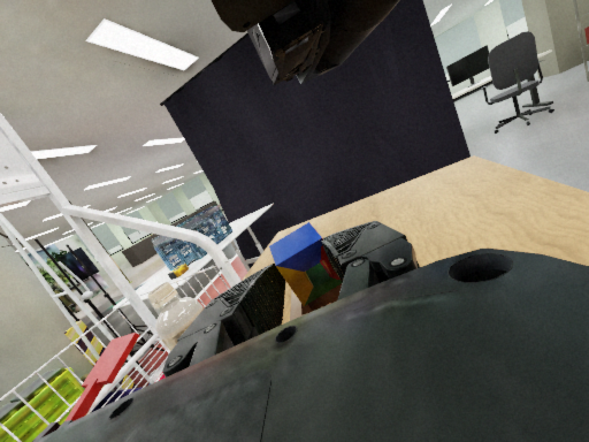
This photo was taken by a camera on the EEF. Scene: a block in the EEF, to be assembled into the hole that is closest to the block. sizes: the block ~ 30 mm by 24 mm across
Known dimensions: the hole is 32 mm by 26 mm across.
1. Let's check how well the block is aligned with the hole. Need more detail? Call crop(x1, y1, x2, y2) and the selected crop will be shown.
crop(230, 200, 370, 340)
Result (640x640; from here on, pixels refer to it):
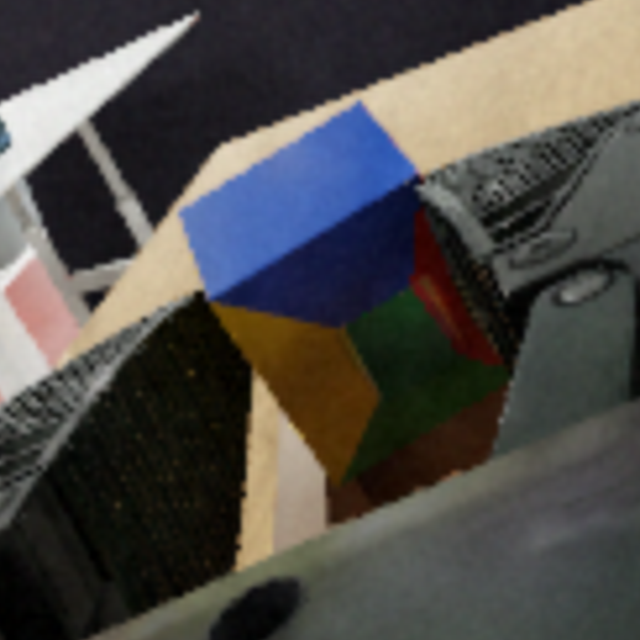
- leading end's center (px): [401, 378]
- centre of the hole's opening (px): [426, 426]
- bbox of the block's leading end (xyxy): [291, 281, 526, 490]
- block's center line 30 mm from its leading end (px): [309, 226]
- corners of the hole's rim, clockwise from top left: [324, 419], [514, 336], [550, 433], [326, 528]
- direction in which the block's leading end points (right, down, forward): [0.45, 0.78, 0.44]
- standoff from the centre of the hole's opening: 5.8 mm
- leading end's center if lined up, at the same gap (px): [409, 393]
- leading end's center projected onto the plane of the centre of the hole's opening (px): [418, 410]

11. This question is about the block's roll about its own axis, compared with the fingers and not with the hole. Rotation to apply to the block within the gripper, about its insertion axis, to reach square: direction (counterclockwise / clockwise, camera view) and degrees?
clockwise, 9°

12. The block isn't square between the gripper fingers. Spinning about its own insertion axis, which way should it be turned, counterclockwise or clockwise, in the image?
clockwise

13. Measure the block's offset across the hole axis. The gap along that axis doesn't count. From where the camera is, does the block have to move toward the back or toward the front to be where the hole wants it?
front

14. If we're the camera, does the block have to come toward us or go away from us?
toward us

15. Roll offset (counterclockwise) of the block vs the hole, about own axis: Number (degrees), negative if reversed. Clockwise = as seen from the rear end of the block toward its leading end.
+11

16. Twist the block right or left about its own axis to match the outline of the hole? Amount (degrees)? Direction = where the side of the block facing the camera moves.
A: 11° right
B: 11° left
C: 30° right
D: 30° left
B

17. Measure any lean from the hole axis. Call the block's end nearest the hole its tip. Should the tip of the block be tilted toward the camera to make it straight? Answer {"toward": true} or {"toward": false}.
{"toward": true}
